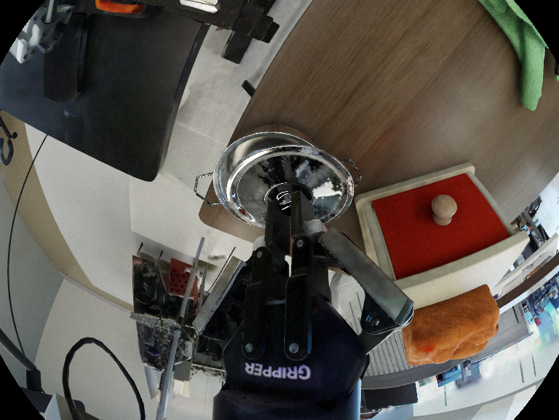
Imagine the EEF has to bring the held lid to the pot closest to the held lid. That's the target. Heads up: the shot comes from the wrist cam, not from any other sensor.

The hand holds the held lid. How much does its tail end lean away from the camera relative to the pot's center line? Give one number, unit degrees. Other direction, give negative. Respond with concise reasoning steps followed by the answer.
If it were straight, the held lid would be seen about 41° from end-on
It's seen about 49° from end-on
Its tail end leans 49 - 41 = 8° further from the camera, so its leading end points nearer to the camera
Answer: 8
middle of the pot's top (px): (272, 188)
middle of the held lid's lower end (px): (289, 196)
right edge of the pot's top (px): (333, 192)
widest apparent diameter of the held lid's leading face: 128 px
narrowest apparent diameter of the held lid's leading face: 88 px
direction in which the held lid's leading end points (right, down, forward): [0.03, -0.79, 0.61]
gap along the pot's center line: 9.9 mm
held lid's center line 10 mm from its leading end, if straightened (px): (289, 205)
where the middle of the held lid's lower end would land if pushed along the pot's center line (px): (289, 188)
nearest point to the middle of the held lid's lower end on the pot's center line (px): (271, 196)
